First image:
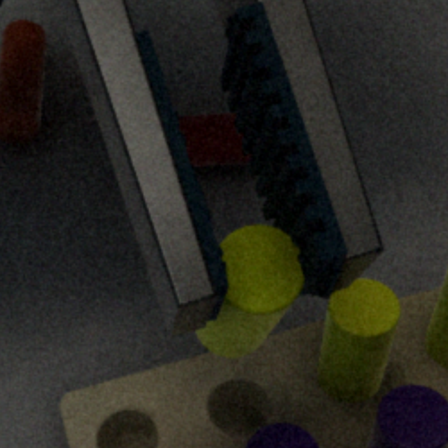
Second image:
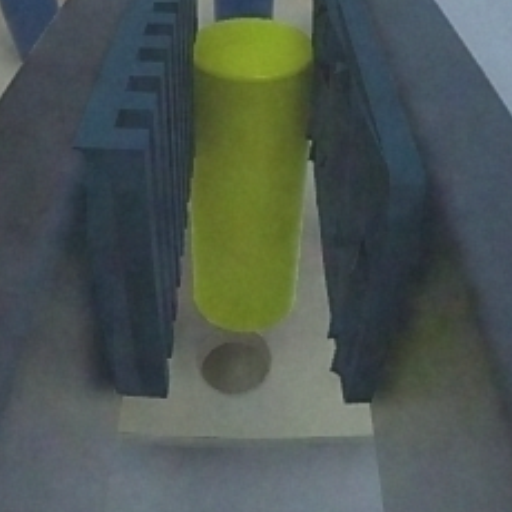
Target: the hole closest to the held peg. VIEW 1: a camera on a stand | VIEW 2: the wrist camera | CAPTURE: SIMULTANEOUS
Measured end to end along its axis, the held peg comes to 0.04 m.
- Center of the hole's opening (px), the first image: [238, 405]
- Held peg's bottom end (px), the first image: [230, 322]
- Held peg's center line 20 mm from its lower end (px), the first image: [243, 298]
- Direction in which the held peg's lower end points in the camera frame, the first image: [0.02, 0.18, 0.98]
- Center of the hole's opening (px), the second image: [233, 359]
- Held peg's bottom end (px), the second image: [244, 295]
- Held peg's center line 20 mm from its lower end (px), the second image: [247, 189]
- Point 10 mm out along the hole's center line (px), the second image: [233, 345]
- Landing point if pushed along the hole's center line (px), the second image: [243, 359]
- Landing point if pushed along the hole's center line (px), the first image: [230, 408]

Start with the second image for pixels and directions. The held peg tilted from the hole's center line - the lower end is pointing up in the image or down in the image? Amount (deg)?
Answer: 21° down

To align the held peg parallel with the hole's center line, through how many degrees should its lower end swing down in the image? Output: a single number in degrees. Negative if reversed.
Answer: -21

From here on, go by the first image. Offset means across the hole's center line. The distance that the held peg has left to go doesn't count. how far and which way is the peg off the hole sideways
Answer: 2 mm left

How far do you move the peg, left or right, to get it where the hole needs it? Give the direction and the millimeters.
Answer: 2 mm right
